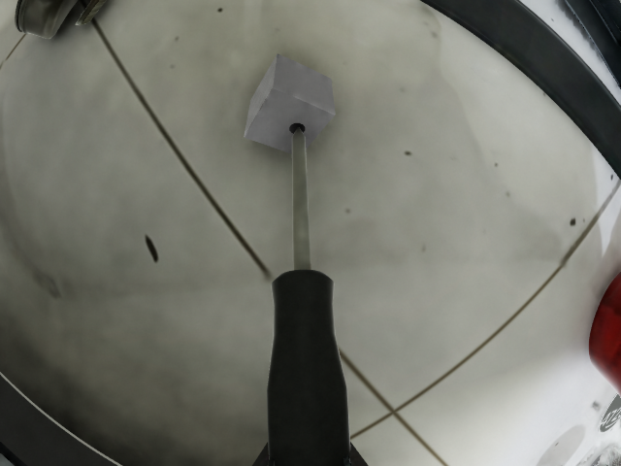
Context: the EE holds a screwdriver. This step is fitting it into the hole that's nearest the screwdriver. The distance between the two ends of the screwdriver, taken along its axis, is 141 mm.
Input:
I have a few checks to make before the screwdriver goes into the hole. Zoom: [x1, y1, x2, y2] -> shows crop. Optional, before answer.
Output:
[240, 70, 350, 180]
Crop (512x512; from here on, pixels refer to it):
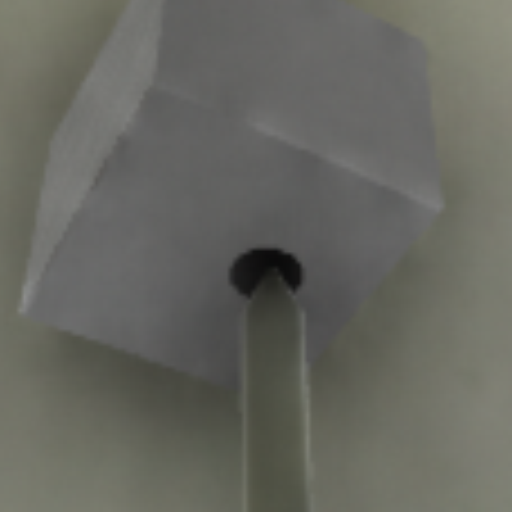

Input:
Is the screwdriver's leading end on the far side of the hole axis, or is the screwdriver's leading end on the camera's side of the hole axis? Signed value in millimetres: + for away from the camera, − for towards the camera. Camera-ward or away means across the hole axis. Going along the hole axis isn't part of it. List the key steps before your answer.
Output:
Leading end at [272, 272], hole at [266, 275]
Gap along the axis ≈ 1.8 mm
Pushed straight in, it lands at [272, 258]
Its miss has a component of 16.3 px towards the camera
Scale that way ≈ 8.71 px/mm
Offset = 16.3 / 8.71 = 1.9 mm
=> -1.9

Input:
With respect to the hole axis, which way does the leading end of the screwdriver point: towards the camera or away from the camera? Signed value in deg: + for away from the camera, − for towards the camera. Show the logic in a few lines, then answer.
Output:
If it were straight, the screwdriver would be seen about 42° from end-on
It's seen about 40° from end-on
Its rear end leans 42 - 40 = 2° towards the camera, so its leading end points away from the camera
=> 2

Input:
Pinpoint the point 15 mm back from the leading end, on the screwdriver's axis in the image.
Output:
[274, 398]

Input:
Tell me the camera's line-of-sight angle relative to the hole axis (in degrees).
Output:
42

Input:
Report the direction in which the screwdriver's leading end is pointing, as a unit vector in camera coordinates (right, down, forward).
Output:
[-0.04, -0.86, 0.51]

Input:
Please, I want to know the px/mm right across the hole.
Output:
11.7
